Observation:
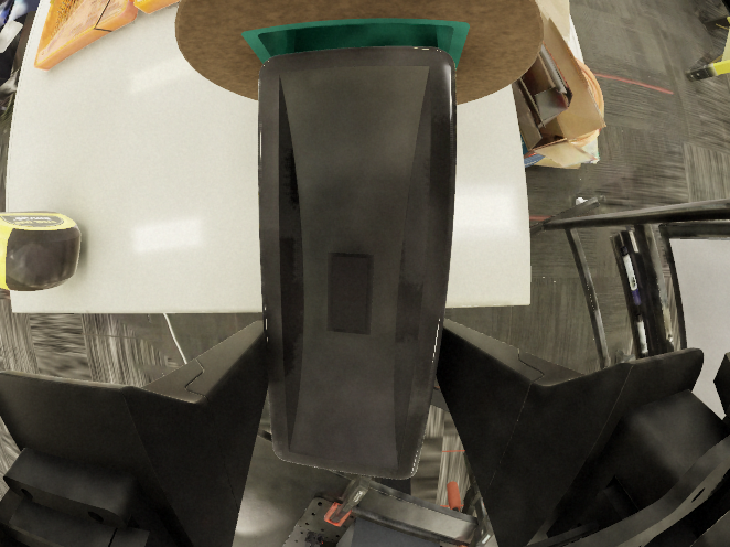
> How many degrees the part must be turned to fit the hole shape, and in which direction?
5° clockwise

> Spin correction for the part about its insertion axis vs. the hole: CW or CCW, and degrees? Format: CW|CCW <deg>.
CW 5

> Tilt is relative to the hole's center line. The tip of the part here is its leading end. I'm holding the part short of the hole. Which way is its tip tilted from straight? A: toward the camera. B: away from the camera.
A

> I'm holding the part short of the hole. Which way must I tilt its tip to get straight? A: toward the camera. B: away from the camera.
B

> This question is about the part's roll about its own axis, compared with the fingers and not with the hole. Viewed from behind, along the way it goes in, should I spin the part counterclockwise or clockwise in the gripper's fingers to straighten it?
clockwise

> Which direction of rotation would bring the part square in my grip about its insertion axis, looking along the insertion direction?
Clockwise

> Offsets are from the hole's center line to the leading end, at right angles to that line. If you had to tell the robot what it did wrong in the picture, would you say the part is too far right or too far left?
I'd say it's too far right.

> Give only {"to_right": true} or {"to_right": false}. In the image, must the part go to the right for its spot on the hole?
{"to_right": false}

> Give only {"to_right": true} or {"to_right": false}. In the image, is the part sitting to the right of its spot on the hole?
{"to_right": true}
